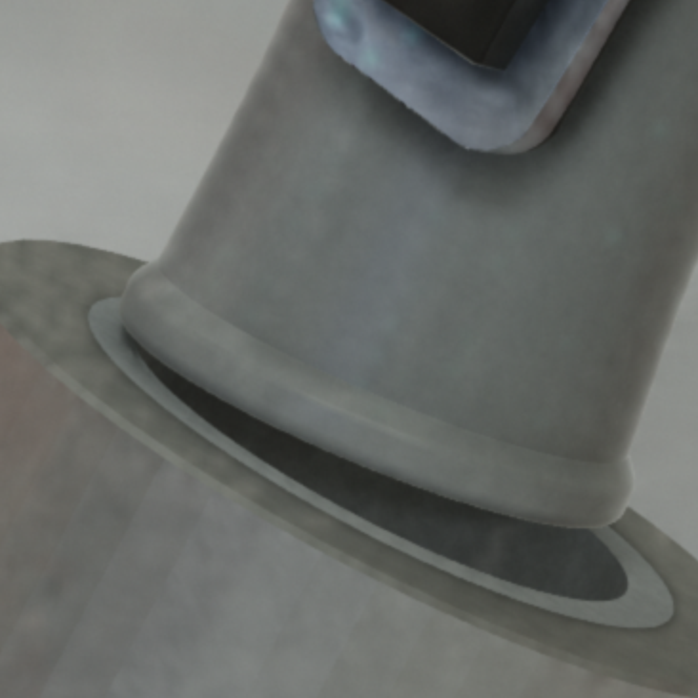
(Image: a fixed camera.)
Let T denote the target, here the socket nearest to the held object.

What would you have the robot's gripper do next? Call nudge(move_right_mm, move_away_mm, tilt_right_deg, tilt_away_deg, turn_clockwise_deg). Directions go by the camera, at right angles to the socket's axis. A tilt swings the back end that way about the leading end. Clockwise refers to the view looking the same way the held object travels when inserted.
nudge(2.7, -0.1, 5, -2, 0)

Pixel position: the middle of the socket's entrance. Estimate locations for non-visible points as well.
x=382, y=459

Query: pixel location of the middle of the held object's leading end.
x=366, y=421

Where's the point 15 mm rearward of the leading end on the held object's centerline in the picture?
x=436, y=257

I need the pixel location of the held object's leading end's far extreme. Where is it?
x=389, y=380

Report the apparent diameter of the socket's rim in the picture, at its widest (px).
553

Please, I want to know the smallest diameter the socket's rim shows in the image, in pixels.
117

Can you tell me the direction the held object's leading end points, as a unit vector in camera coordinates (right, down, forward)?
[-0.39, 0.91, 0.16]

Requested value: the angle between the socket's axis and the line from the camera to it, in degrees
78

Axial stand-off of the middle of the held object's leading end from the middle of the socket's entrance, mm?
2.2 mm

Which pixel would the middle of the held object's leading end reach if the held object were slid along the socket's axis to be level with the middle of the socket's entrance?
x=353, y=444

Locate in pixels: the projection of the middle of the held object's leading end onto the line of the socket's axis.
x=395, y=436

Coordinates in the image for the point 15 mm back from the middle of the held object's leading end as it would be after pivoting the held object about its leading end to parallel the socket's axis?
x=449, y=264
